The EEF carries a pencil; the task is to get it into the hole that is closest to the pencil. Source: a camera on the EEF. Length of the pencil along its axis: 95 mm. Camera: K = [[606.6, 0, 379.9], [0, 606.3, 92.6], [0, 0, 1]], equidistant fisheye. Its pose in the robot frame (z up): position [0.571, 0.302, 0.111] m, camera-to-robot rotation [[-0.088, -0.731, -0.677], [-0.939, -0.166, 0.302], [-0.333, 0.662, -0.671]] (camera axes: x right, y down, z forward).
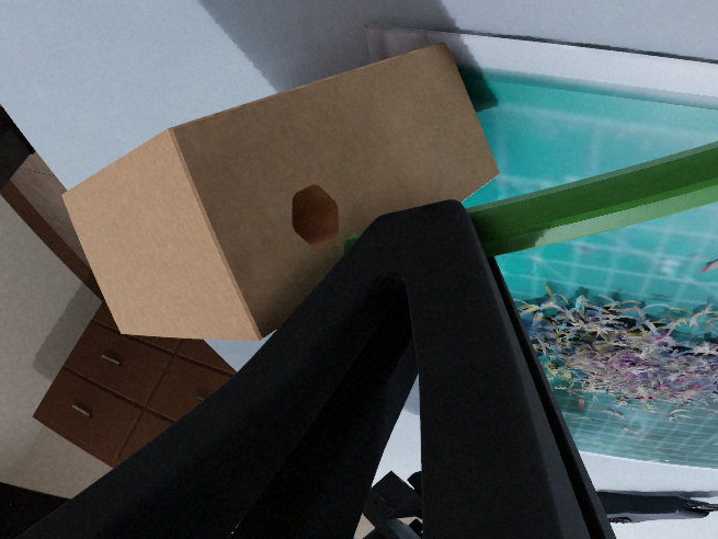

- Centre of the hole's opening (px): (315, 216)
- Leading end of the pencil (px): (354, 257)
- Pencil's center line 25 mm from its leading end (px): (499, 227)
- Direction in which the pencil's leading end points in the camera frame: [-0.85, 0.28, 0.44]
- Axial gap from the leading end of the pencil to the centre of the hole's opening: 6 mm
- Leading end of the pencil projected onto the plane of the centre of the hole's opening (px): (332, 260)
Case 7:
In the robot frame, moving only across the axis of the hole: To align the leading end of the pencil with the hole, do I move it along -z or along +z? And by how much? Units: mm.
-z, 4 mm
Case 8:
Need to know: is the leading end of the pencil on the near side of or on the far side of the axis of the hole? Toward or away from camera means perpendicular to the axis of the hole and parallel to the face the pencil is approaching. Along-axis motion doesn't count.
Far side
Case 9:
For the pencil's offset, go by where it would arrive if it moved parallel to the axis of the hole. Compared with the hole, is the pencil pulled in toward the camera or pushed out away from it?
Pushed out
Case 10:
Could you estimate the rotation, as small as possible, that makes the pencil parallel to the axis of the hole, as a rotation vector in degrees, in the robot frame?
[-8, -6, 11]
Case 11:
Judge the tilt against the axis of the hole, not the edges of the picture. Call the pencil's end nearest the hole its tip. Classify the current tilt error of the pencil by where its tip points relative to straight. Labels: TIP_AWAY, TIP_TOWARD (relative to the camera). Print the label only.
TIP_TOWARD
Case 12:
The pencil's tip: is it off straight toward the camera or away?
Toward, by 15.1°.
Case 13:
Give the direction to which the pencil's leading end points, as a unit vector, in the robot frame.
[-0.43, 0.89, 0.18]
